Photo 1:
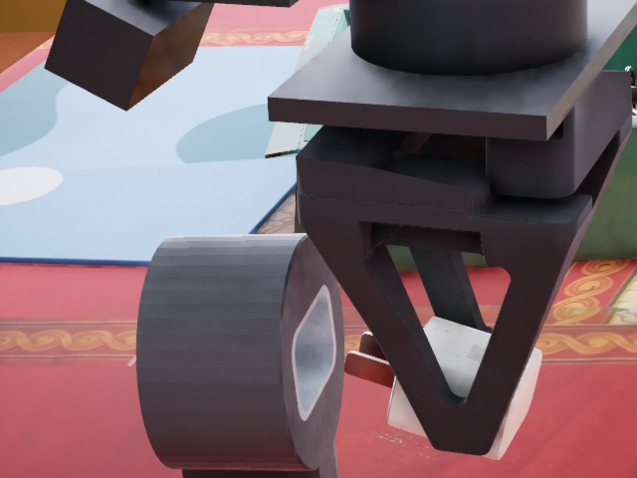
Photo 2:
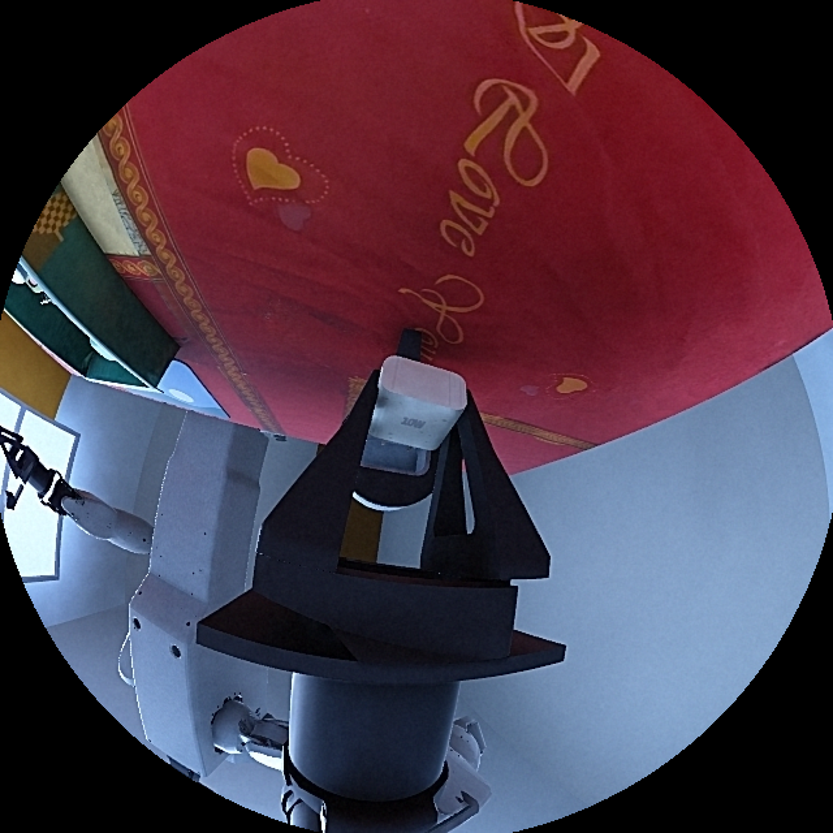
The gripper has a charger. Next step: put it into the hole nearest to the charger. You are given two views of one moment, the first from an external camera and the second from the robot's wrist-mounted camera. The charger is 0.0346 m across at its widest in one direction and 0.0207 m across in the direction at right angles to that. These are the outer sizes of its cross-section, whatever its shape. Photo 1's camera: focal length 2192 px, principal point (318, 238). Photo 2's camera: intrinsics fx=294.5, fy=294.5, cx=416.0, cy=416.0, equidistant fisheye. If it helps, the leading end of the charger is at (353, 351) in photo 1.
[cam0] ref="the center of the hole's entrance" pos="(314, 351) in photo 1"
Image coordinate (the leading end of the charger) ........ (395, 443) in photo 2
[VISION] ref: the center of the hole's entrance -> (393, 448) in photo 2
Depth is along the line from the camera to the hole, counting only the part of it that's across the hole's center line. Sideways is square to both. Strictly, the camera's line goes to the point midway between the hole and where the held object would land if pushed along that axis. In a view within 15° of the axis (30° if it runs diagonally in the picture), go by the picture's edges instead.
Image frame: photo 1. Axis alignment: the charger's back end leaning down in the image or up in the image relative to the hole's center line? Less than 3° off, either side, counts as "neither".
Down

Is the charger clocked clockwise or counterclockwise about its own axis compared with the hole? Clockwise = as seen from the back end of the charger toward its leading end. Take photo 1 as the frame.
Clockwise

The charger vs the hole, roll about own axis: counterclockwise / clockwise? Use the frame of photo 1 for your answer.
Clockwise

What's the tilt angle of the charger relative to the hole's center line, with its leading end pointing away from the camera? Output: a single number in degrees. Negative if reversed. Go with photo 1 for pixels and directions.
-3

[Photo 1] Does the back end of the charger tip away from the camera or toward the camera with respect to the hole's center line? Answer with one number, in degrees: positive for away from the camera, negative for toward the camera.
+3

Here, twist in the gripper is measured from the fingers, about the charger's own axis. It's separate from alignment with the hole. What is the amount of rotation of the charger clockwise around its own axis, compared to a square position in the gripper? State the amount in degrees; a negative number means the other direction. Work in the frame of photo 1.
+1
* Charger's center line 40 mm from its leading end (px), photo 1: (499, 397)
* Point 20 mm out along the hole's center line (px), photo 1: (388, 351)
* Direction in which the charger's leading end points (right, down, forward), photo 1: [-0.93, -0.29, 0.23]
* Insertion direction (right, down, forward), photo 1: [-0.96, 0.02, 0.27]
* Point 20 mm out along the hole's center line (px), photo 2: (398, 437)
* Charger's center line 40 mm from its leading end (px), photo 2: (421, 391)
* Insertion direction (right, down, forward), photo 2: [-0.18, 0.35, 0.92]
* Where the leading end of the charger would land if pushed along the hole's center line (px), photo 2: (393, 449)
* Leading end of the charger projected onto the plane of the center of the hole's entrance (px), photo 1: (314, 351)
